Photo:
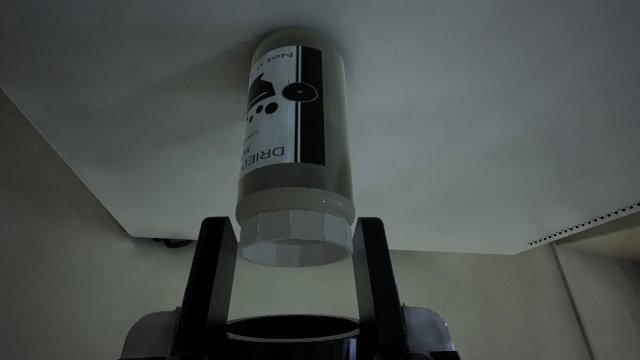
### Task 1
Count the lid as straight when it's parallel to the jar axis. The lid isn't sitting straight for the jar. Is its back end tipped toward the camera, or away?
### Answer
Away

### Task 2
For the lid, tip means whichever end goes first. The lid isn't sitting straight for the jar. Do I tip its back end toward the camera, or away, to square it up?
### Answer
Toward

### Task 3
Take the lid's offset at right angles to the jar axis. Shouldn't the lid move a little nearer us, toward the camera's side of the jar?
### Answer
No

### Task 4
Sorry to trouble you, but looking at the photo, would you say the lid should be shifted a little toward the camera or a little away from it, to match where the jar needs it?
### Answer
away
